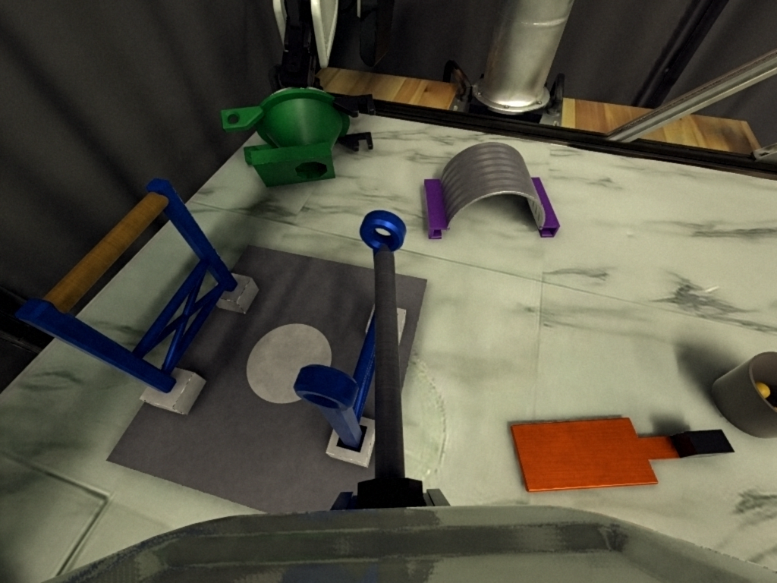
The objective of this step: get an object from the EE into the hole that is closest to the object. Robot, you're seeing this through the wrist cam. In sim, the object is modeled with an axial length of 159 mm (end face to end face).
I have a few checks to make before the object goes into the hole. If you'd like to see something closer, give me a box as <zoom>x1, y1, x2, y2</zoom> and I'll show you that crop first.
<zoom>350, 200, 450, 300</zoom>
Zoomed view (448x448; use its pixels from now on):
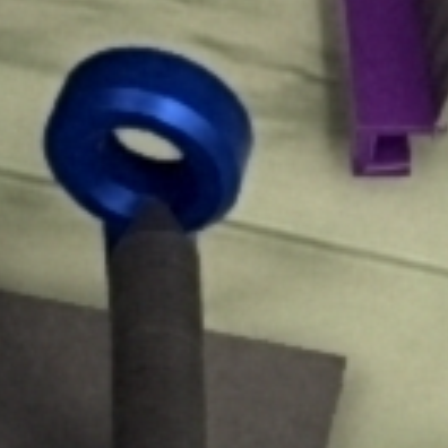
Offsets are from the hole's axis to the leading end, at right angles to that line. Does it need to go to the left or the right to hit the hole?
left
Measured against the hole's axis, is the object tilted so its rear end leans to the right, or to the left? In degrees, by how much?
right, 15 degrees
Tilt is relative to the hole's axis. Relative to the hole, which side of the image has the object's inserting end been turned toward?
Left
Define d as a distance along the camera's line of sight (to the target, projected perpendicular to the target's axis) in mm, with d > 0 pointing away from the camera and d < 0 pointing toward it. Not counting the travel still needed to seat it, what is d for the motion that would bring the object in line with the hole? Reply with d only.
-3
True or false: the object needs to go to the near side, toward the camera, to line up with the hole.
True
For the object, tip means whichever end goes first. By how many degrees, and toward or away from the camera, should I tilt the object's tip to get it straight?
6 degrees, toward the camera.
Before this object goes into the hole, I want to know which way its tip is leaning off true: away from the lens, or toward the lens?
Away from the lens
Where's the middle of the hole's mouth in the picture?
[136, 176]
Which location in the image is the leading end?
[154, 209]
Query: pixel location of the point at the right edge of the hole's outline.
[194, 196]
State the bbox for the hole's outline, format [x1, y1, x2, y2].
[79, 131, 194, 218]
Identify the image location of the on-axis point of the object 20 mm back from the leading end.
[157, 322]
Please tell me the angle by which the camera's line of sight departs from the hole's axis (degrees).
49 degrees
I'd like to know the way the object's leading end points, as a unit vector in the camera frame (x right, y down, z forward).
[-0.03, -0.81, 0.58]
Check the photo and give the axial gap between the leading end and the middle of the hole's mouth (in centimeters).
0.2 cm
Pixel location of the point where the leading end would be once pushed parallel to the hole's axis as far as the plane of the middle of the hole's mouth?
[157, 200]
